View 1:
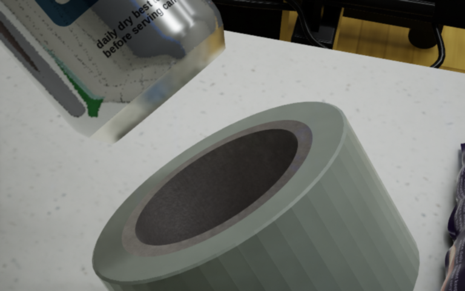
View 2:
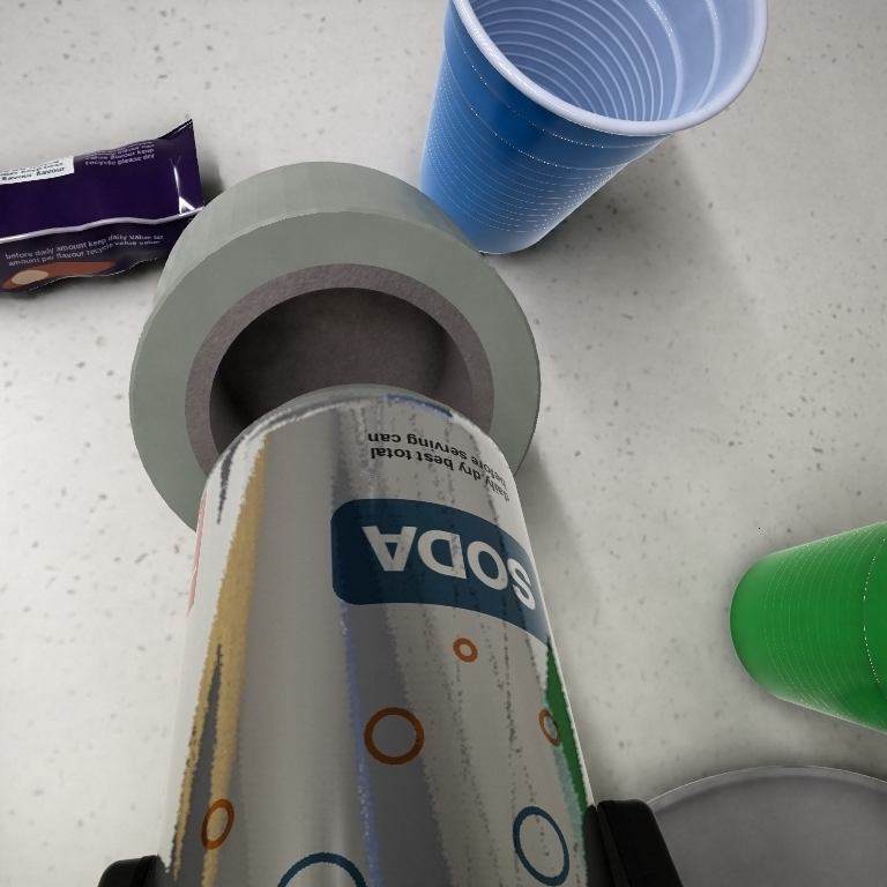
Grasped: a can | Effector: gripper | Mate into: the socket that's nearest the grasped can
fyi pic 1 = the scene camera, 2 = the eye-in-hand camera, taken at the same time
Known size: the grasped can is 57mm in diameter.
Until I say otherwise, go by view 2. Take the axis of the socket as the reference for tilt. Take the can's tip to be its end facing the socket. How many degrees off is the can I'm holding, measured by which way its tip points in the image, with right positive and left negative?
6°

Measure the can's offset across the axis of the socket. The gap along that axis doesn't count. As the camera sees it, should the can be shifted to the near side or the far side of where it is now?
the far side

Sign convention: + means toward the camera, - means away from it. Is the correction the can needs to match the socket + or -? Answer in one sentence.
The correction is -.

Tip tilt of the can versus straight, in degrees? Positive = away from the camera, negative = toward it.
-15°
